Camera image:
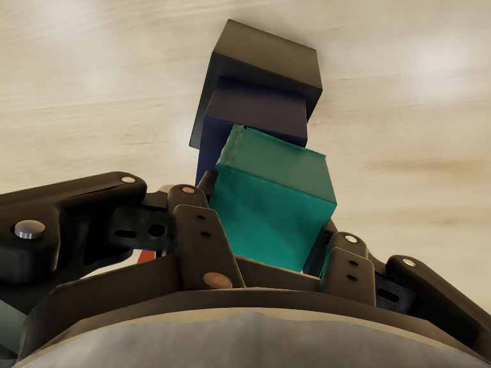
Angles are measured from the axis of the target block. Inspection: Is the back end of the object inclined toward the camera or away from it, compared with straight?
The back end is inclined 12° toward the camera.

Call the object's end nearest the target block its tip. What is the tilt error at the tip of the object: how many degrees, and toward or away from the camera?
12° away from the camera

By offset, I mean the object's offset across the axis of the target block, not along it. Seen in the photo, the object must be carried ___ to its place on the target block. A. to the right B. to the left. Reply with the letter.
B

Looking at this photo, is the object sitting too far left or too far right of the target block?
It's sitting too far right.

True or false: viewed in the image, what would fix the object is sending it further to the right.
False

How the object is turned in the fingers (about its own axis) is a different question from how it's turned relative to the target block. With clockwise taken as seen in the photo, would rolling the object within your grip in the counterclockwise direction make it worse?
No

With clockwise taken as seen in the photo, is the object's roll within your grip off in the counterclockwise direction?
No

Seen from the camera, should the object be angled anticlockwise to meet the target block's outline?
Yes

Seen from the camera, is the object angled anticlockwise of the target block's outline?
No

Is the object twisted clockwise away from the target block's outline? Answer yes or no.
Yes
